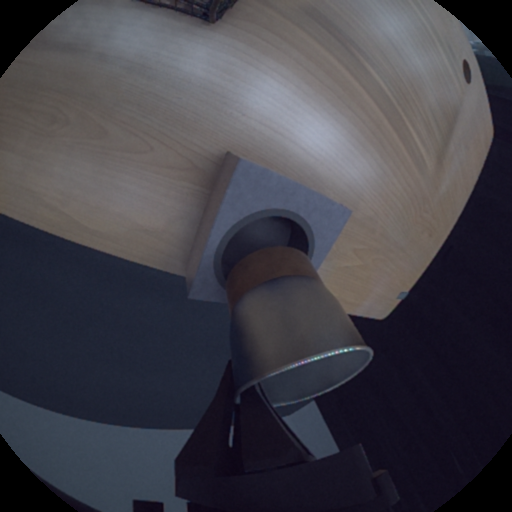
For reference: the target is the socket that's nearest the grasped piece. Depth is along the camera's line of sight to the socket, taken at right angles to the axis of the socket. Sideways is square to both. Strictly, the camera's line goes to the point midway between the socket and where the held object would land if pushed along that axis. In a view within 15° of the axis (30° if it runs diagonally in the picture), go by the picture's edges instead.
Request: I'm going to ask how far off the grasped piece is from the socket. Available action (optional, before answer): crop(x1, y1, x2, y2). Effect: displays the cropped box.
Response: crop(120, 170, 390, 440)
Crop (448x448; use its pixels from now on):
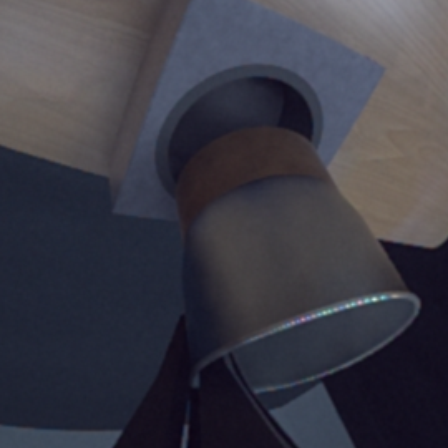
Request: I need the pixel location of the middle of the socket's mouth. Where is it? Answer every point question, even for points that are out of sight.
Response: (244, 148)
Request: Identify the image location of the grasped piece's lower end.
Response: (250, 187)
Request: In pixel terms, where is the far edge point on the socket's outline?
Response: (269, 193)
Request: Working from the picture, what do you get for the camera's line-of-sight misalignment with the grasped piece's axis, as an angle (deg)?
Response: 47°
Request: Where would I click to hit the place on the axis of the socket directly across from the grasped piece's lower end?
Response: (254, 164)
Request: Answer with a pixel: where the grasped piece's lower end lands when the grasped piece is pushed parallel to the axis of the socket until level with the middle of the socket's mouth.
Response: (241, 171)
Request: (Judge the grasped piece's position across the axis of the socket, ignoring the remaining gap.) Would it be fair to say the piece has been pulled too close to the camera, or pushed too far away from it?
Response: pushed
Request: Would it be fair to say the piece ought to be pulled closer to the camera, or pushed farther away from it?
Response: pulled
